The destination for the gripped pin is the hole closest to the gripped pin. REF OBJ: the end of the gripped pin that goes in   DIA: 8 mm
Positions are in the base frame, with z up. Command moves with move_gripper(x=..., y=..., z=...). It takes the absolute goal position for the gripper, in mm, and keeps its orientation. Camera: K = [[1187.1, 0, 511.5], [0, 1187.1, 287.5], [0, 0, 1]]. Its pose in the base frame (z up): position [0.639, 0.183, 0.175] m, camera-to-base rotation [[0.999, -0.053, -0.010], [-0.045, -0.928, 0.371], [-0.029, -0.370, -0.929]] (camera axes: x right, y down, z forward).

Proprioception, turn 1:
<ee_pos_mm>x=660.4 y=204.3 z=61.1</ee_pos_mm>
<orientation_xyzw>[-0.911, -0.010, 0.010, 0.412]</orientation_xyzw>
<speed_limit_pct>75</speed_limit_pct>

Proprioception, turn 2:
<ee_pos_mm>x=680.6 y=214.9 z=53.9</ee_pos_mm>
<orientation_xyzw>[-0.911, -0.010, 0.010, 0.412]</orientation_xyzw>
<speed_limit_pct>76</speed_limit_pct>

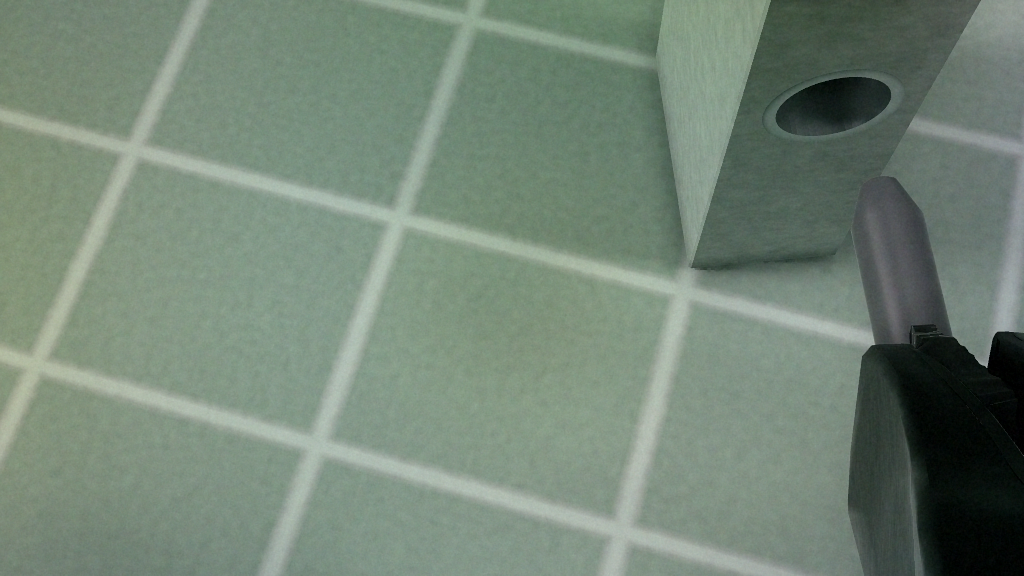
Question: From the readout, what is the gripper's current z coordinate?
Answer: 53.9
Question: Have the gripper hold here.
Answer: move_gripper(x=680.6, y=214.9, z=53.9)
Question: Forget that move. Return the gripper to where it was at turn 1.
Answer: move_gripper(x=660.4, y=204.3, z=61.1)
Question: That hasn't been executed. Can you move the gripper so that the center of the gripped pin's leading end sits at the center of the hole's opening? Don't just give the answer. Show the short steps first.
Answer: Now at x=680.6 y=214.9 z=53.9
Move by x=-2.4 y=12.5 z=-4.3
x: 680.6 - 2.4 = 678.2
y: 214.9 + 12.5 = 227.4
z: 53.9 - 4.3 = 49.6
Final answer: move_gripper(x=678.2, y=227.4, z=49.6)
